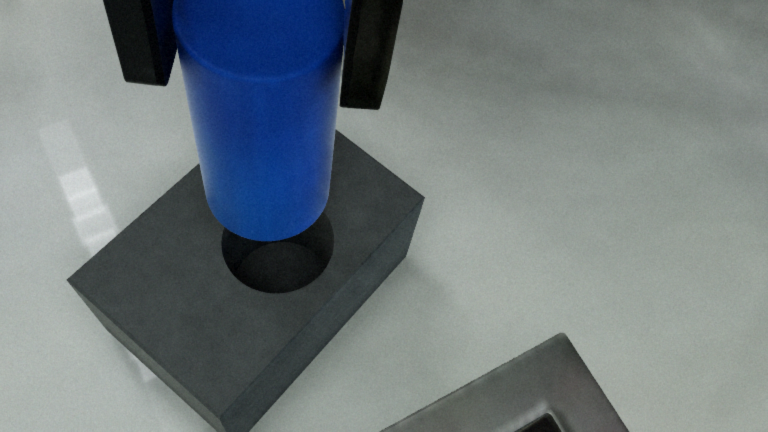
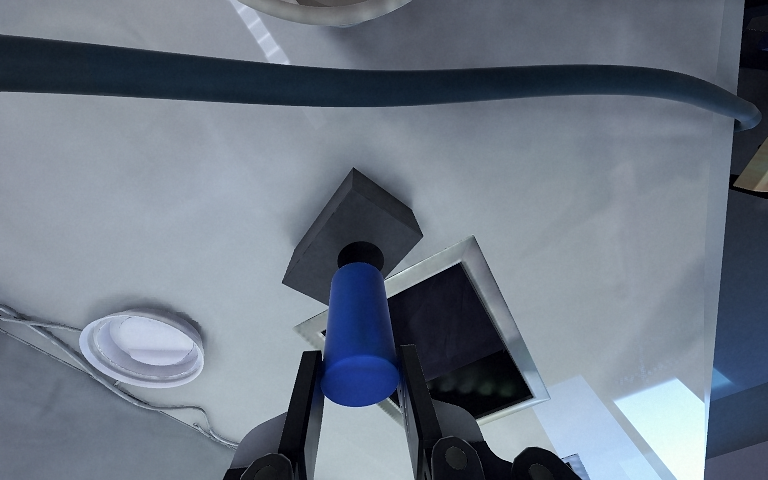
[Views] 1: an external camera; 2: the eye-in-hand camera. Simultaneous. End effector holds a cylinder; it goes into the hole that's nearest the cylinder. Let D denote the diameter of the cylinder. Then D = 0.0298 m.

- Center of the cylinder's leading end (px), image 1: (268, 187)
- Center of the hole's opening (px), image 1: (278, 240)
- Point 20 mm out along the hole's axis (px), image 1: (275, 207)
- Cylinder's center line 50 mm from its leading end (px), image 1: (263, 51)
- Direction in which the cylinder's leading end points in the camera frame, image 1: [-0.12, 0.46, 0.88]
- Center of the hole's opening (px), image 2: (360, 261)
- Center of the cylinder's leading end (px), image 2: (357, 284)
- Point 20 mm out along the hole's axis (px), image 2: (361, 280)
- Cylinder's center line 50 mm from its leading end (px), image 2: (360, 358)
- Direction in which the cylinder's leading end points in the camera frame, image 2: [-0.10, -0.46, 0.88]
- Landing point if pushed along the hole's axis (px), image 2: (357, 258)
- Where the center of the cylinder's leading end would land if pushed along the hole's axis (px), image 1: (272, 232)

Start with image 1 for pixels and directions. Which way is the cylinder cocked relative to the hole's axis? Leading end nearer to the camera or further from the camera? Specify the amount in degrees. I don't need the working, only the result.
Nearer, 2°

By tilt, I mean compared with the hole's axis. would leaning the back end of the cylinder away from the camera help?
no

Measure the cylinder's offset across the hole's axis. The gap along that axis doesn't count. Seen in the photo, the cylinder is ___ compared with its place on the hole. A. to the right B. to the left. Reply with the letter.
B

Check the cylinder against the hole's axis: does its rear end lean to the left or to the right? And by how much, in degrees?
Right, 2°

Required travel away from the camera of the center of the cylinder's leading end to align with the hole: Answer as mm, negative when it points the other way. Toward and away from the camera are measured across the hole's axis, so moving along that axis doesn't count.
-2.6

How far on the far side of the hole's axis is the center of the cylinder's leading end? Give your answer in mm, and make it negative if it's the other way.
2.6
